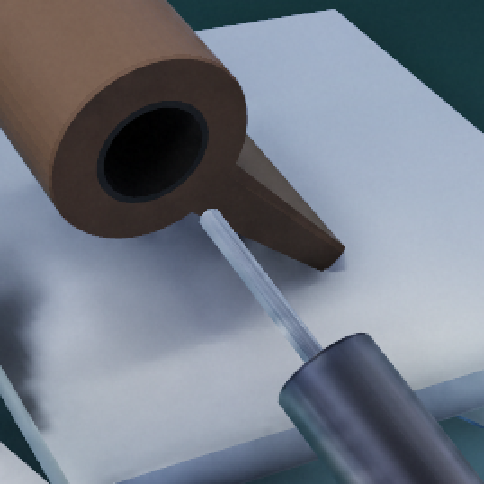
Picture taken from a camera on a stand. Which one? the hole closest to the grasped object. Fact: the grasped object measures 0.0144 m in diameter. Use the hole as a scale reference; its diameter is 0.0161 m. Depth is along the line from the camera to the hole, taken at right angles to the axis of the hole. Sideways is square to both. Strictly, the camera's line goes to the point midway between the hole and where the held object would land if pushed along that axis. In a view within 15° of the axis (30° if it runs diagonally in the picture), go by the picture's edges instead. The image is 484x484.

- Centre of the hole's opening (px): [153, 153]
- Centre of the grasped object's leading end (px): [207, 214]
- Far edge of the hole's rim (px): [176, 182]
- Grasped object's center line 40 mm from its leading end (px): [386, 450]
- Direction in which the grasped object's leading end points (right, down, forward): [-0.59, -0.77, 0.26]
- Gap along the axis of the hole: 0.0215 m
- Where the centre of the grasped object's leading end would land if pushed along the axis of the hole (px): [133, 120]
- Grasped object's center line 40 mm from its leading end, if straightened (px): [375, 427]
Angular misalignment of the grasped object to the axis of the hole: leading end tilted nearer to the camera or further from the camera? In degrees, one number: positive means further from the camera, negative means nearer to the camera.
-14
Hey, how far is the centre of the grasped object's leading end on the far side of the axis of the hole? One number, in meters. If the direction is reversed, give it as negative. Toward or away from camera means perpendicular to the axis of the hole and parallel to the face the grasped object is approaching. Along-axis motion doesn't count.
-0.0079
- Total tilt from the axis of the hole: 14 degrees
